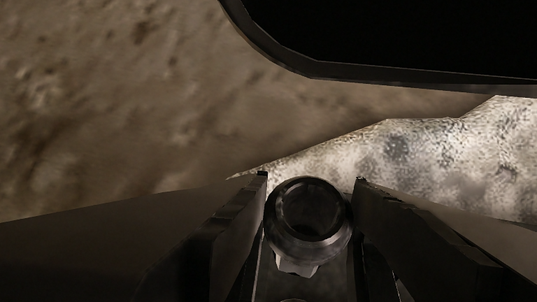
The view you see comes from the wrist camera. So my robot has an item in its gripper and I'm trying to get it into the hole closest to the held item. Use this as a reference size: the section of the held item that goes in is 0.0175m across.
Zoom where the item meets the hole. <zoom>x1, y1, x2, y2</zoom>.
<zoom>250, 182, 370, 302</zoom>
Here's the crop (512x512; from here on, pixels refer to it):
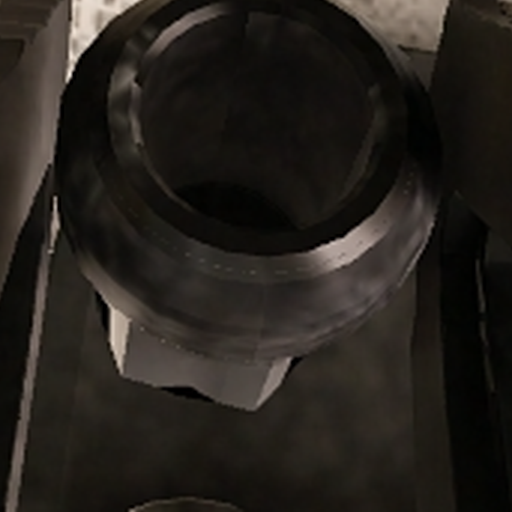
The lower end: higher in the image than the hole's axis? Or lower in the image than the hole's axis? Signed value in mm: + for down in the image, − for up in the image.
2.6
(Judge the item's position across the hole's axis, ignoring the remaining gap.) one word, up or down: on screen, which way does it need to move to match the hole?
up
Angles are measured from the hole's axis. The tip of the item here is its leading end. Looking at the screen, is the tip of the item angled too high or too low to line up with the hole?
Too low
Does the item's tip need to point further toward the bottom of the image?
No
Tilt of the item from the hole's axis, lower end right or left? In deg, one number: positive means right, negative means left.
-4
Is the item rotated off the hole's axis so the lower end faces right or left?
Left
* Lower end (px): (211, 285)
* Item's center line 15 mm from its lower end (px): (233, 203)
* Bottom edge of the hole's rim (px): (213, 401)
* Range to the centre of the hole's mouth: 14.5 cm
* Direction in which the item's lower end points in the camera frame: [-0.02, 0.53, 0.85]
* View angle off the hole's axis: 6°
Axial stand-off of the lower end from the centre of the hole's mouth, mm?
Hard to tell when looking along the axis: roughly 18 to 33 mm. A look from the side would settle it.
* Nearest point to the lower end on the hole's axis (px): (218, 245)
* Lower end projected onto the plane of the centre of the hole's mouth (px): (204, 313)
